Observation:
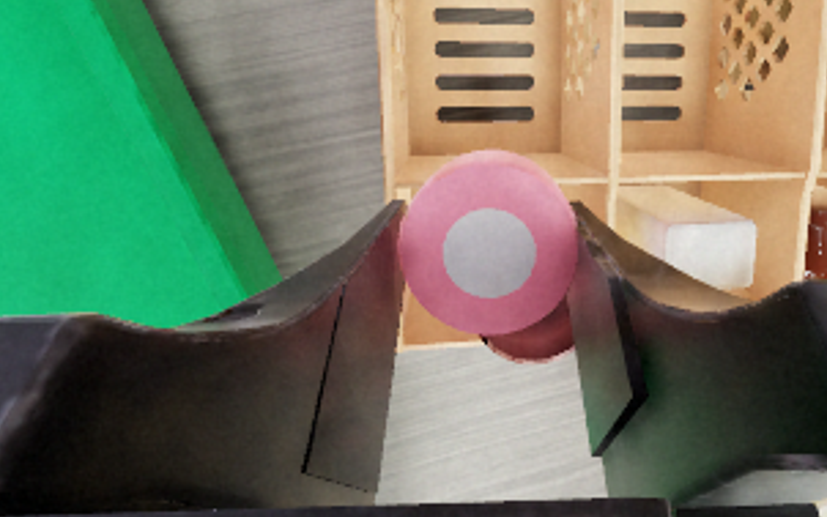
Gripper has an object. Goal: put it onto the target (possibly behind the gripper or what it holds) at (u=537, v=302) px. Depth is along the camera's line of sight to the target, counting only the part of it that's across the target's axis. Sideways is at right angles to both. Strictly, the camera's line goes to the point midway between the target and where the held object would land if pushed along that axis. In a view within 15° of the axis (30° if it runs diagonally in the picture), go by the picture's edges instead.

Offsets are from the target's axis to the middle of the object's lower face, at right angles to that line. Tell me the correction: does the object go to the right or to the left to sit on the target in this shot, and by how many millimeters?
To the right, 4 millimeters
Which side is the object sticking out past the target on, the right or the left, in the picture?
left
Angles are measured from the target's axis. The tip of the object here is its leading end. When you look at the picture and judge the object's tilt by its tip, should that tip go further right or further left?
The tip should go further left.
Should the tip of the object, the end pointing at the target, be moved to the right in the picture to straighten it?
No
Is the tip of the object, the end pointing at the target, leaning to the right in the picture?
Yes
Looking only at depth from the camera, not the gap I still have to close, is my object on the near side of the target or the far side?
It's on the near side.
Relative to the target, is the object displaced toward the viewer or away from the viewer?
Toward the viewer
